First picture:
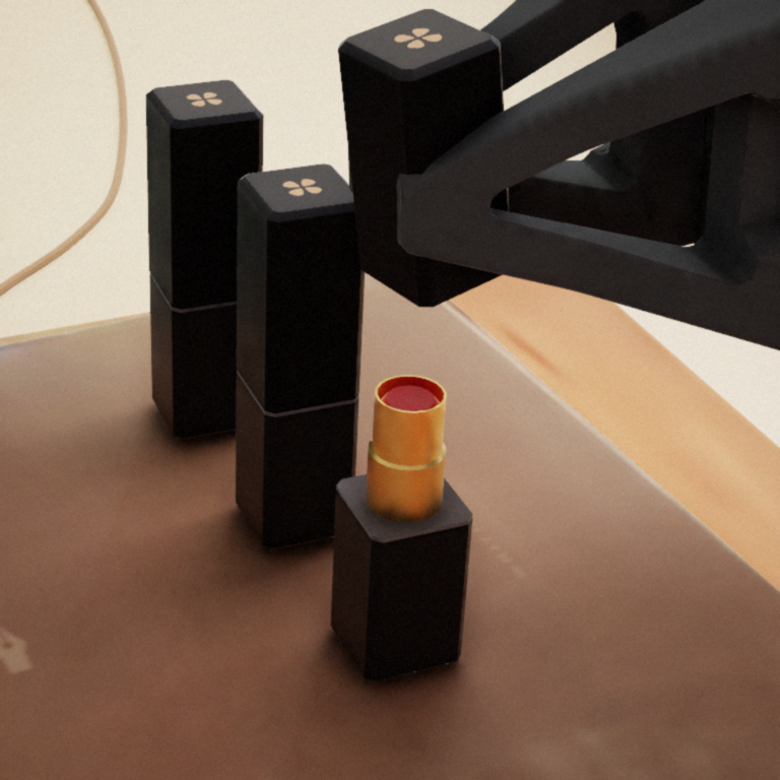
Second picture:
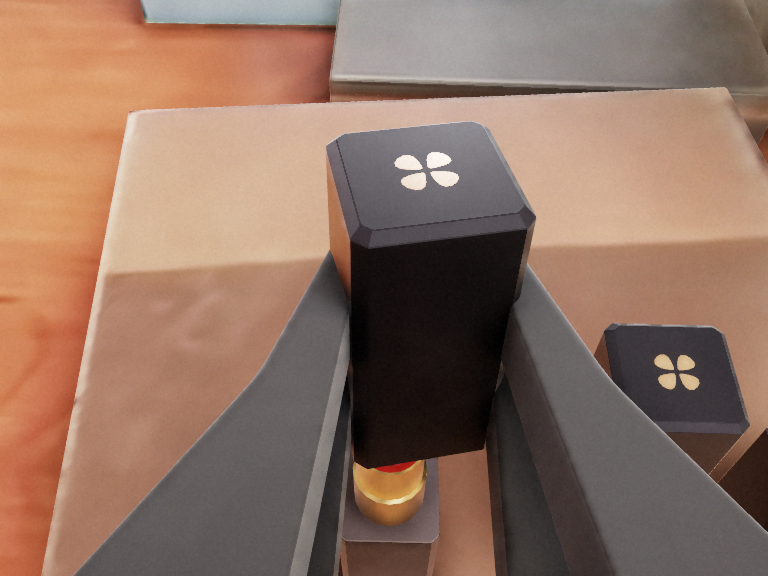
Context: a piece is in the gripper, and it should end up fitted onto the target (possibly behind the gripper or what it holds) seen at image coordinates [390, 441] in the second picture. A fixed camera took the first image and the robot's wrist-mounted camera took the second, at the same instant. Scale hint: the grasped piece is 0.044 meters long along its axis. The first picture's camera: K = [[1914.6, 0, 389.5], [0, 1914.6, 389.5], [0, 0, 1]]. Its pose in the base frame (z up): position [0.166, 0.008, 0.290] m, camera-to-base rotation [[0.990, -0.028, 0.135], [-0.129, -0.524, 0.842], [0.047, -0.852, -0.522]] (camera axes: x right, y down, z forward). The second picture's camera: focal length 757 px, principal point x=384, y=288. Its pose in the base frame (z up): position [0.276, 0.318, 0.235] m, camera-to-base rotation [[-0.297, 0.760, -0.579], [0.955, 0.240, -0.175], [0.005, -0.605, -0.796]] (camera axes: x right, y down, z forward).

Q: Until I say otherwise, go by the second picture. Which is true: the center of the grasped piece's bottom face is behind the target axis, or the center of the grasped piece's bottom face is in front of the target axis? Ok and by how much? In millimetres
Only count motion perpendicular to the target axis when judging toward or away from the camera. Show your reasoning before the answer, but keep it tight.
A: The second picture: leading end at x=409, y=402, target at x=390, y=441
The first picture: leading end at x=436, y=267, target at x=410, y=393
Let g be the gap along the axis, d the offset away from the second picture's camera, and s the offset to the right in the second picture
s ≈ 2.9 mm
In the second picture it looks 6.0 mm out along the axis: 0.43 g + 0.9 d - 0.02 s = 6.0
In the first picture it looks 22.7 mm out along the axis: 0.85 g - 0.21 d + 0.48 s = 22.7
Solving: g = 23.9 mm, d = -4.7 mm
Final answer: 4.7 mm in front

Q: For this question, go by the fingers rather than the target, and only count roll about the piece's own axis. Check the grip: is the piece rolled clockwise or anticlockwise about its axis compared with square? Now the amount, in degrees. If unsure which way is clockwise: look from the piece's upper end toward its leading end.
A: 13° anticlockwise

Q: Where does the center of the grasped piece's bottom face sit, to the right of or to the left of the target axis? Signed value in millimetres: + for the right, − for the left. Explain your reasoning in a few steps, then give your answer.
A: Leading end at x=409, y=402, target at x=390, y=441
Gap along the axis ≈ 23.9 mm
Pushed straight on, it lands at x=405, y=466
Its miss has a component of 16.0 px to the right
Scale that way ≈ 5.51 px/mm
Offset = 16.0 / 5.51 = 2.9 mm
Final answer: 2.9

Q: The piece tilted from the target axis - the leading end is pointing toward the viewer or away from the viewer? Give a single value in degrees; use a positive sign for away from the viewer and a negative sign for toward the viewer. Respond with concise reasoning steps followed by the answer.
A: Leading end at x=409, y=402
30 mm back along its center line: x=420, y=260
If it were straight, that would be at x=417, y=284
The difference has a component of 25.6 px away from the viewer
At about 6.27 px/mm, that's 25.6 / 6.27 = 4.1 mm
Its upper end leans asin(4.1 / 30) = 8° that way, so its leading end points toward the viewer
Final answer: -8
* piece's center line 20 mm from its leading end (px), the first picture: x=428, y=166
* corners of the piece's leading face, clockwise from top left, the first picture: x=355, y=266, x=446, y=226, x=518, y=267, x=425, y=310
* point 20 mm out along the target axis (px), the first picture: x=416, y=297
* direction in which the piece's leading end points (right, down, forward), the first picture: [0.08, 0.83, 0.56]
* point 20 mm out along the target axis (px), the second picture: x=392, y=386
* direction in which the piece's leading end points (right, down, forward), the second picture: [-0.02, 0.71, 0.71]
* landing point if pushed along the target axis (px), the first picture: x=428, y=381

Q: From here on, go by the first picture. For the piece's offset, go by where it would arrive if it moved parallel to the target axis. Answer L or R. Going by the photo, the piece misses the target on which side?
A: R

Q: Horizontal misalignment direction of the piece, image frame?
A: right
